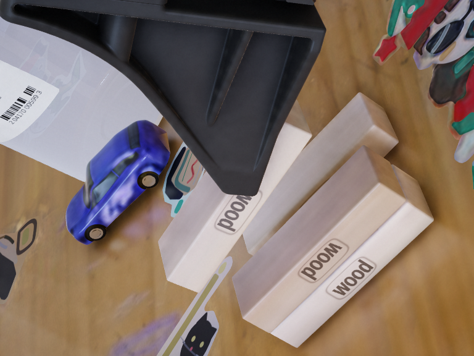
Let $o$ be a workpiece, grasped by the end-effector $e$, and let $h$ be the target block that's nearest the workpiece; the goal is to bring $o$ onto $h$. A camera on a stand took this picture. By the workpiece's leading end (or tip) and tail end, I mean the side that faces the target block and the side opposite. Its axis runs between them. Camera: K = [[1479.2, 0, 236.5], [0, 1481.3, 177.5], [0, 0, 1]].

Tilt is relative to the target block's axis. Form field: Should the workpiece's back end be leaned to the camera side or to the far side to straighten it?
The back end should be leaned 4° to the camera side.
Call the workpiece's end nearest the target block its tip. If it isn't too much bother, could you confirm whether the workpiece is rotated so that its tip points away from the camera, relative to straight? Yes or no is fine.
No
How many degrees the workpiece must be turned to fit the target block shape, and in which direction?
2° clockwise
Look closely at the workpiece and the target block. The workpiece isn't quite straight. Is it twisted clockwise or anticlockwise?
anticlockwise
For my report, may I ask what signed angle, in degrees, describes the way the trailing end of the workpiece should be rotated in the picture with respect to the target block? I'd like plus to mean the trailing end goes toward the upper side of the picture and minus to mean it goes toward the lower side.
+7°
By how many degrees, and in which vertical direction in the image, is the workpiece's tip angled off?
7° up
